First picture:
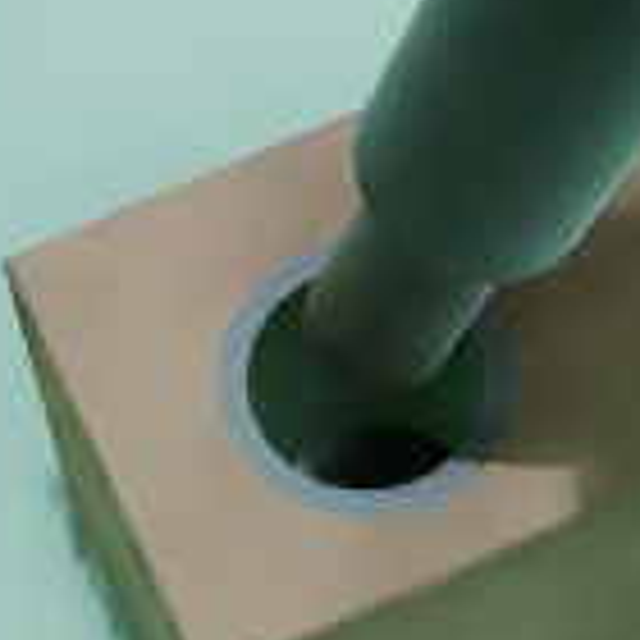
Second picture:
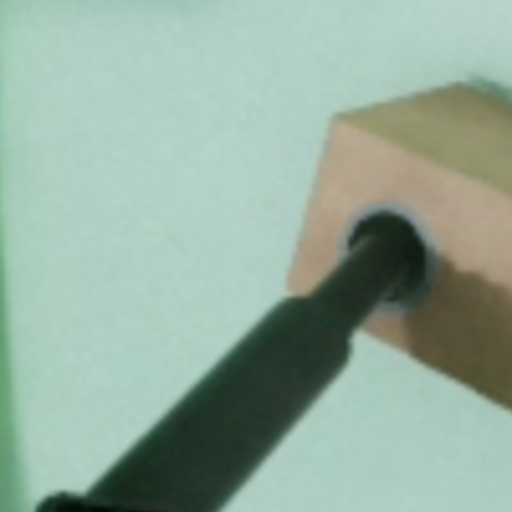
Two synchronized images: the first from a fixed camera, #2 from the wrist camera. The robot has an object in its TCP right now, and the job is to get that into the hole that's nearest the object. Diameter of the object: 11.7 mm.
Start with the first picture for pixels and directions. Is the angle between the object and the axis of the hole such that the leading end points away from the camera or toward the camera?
Away
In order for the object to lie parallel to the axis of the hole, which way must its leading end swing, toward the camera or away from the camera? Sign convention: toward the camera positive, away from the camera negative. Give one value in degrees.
+4
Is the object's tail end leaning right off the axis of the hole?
Yes
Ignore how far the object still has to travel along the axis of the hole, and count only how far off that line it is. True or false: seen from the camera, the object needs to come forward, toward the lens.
True
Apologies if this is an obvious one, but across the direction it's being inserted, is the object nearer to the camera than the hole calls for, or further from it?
further
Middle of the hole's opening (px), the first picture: (366, 377)
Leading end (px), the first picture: (374, 327)
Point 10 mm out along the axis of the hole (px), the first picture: (360, 304)
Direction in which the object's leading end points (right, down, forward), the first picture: [-0.25, 0.25, 0.93]
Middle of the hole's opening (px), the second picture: (385, 258)
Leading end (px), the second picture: (382, 258)
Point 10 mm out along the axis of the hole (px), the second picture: (346, 274)
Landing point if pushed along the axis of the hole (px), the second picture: (394, 253)
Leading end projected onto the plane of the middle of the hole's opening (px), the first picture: (376, 350)
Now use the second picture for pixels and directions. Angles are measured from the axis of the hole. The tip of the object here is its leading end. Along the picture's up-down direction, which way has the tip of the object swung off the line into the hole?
Upward
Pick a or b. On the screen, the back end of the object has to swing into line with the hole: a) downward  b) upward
b
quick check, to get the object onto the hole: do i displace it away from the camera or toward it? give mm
away from the camera, 1.6 mm
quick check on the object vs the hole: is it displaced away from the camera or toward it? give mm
toward the camera, 1.6 mm
